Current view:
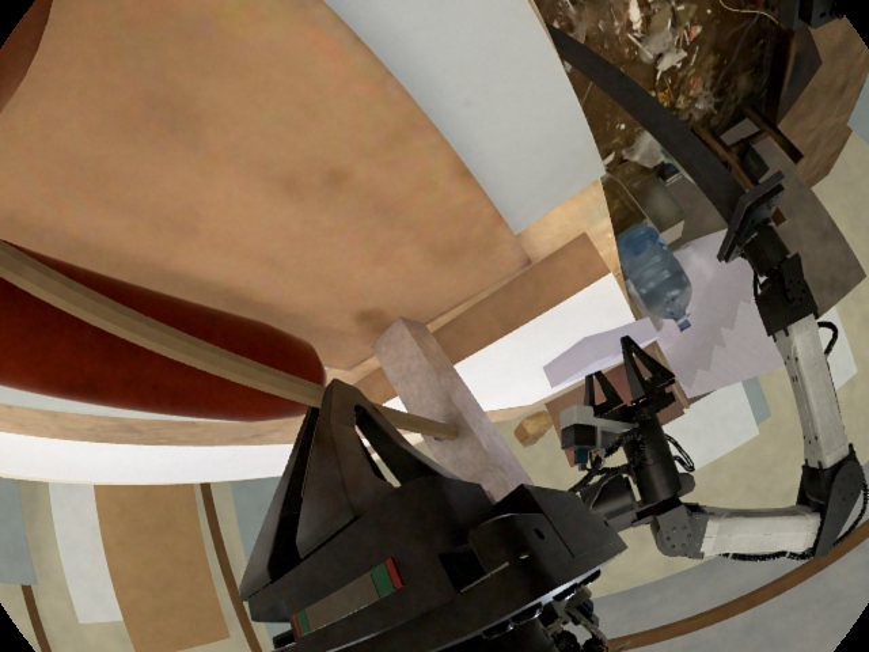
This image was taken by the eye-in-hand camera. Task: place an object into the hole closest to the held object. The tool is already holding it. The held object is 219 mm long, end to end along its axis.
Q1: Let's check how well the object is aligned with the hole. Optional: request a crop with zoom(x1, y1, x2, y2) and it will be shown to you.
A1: zoom(370, 390, 510, 530)
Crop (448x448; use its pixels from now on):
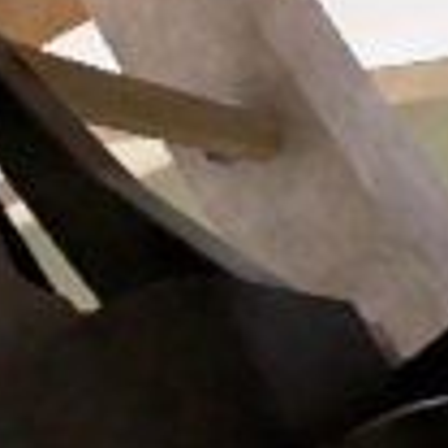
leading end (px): [264, 139]
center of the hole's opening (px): [223, 132]
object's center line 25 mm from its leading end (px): [182, 118]
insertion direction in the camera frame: [0.54, 0.17, 0.82]
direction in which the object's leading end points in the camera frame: [0.58, 0.37, 0.73]
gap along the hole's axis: 1.9 mm
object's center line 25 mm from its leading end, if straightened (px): [187, 151]
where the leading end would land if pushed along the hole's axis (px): [270, 138]

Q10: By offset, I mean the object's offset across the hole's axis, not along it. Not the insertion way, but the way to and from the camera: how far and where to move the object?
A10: 9.7 mm farther from the camera

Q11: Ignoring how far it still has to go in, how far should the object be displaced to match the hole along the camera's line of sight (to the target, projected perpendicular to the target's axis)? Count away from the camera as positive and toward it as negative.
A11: +9.7 mm

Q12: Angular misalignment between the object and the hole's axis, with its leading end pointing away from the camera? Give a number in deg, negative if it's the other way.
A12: -1.0

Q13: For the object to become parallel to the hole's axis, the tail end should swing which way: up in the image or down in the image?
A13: down
